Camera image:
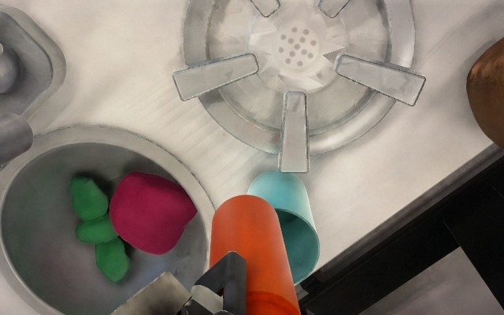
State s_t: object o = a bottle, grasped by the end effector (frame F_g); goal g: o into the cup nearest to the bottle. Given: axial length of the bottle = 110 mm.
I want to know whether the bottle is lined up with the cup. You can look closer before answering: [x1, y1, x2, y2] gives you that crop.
[80, 15, 380, 315]
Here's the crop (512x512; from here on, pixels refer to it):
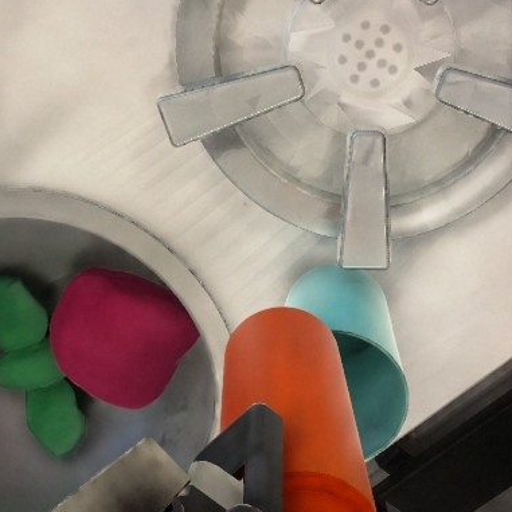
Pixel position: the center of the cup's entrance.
(331, 400)
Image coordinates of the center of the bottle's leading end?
(281, 357)
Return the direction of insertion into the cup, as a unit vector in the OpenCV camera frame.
[0.07, -0.33, 0.94]
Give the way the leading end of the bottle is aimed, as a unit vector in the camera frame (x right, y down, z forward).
[-0.05, -0.33, 0.94]
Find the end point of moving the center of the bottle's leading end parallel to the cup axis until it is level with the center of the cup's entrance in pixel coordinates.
(283, 348)
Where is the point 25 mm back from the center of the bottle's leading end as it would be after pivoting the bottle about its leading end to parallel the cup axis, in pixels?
(274, 400)
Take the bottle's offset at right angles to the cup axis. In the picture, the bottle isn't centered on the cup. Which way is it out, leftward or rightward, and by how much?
Leftward, 16.3 mm
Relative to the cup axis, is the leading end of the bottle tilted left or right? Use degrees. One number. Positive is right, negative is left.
-7
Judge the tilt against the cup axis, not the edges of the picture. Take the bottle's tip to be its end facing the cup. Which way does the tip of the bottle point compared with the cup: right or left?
Left
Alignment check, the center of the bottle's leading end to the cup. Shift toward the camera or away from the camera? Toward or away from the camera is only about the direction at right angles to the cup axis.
Away
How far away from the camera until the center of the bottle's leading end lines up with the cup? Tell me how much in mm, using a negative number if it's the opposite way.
15.8
